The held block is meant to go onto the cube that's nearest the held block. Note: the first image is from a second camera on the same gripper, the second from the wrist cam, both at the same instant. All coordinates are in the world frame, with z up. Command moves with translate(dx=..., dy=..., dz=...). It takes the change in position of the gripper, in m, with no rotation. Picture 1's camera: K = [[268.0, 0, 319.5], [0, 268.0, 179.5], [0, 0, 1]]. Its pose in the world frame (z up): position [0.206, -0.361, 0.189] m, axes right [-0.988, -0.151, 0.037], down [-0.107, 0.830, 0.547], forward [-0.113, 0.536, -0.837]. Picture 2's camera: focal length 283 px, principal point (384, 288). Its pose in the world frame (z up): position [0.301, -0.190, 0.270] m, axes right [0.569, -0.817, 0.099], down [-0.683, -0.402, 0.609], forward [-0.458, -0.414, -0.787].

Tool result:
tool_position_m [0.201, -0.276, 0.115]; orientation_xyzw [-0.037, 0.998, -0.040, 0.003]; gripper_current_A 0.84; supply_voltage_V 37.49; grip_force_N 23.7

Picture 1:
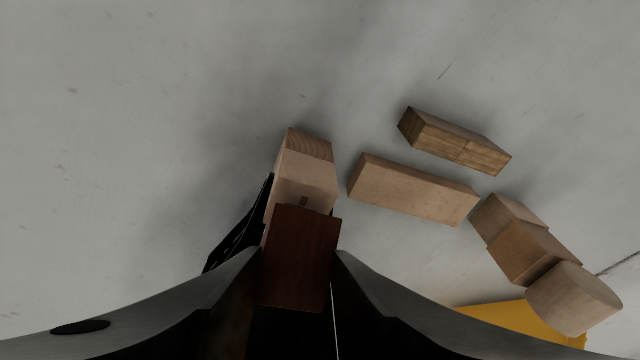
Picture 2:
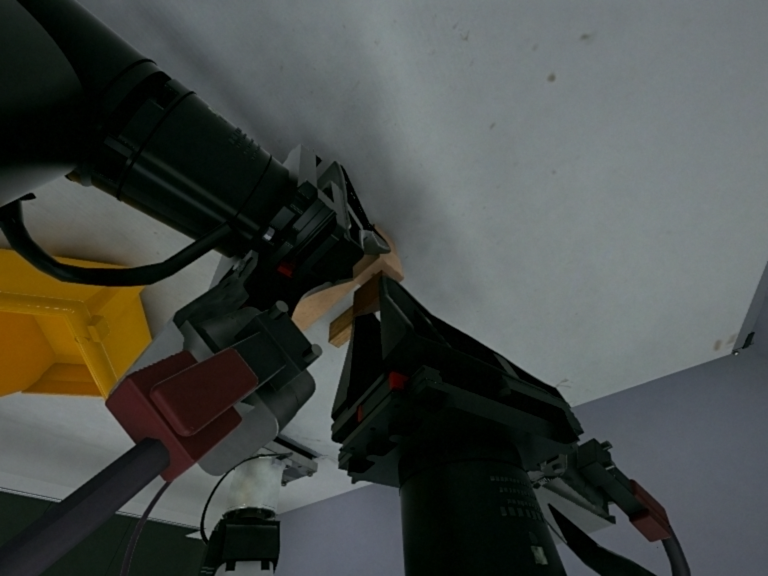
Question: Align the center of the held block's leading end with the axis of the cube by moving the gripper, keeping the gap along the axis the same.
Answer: translate(dx=0.000, dy=-0.001, dz=0.000)
